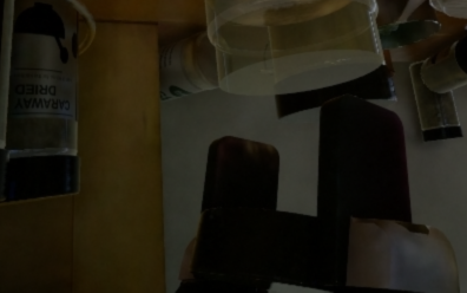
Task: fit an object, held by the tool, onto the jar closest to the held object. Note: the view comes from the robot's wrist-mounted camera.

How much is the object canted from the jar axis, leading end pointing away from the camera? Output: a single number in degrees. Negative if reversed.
14
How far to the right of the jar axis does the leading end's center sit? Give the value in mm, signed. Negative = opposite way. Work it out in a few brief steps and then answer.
Leading end at (291, 229), jar at (301, 76)
Gap along the axis ≈ 33.5 mm
Pushed straight on, it lands at (273, 92)
Its miss has a component of 30.3 px to the left
Scale that way ≈ 3.94 px/mm
Offset = 30.3 / 3.94 = 7.7 mm
Answer: -7.7
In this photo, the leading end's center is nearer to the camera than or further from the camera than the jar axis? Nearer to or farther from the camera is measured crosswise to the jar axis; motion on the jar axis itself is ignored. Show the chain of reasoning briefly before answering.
Leading end at (291, 229), jar at (301, 76)
Gap along the axis ≈ 33.5 mm
Pushed straight on, it lands at (273, 92)
Its miss has a component of 12.0 px further from the camera
Scale that way ≈ 0.8 px/mm
Offset = 12.0 / 0.8 = 15.0 mm
Answer: Further
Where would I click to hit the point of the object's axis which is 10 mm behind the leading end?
(285, 276)
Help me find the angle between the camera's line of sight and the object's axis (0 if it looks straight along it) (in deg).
82°
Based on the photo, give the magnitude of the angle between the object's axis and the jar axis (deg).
20°
